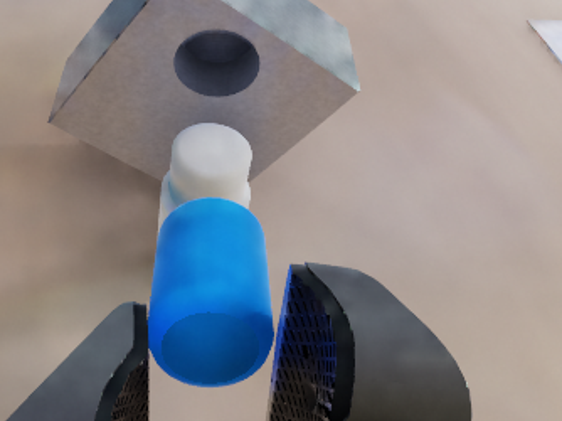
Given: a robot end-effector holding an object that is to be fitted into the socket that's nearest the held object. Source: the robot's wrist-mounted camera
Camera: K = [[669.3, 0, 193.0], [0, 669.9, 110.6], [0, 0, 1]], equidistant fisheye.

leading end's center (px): [211, 243]
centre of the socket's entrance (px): [216, 64]
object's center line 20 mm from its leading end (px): [210, 296]
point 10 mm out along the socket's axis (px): [216, 86]
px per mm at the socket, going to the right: 3.4
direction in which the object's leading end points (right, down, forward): [0.03, -0.38, 0.93]

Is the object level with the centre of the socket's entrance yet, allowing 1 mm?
no
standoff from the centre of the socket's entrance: 62.8 mm
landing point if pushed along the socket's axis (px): [217, 69]

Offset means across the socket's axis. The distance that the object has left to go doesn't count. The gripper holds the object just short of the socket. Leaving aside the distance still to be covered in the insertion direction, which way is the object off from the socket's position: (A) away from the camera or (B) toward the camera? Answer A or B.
A

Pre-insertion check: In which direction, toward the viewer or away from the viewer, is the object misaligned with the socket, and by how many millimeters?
Away from the viewer, 1.9 mm

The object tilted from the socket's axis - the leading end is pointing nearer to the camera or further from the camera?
further

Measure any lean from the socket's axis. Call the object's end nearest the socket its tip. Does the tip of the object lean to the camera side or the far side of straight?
It leans to the far side, by 21°.

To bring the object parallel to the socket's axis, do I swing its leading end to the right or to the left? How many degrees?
1 deg right
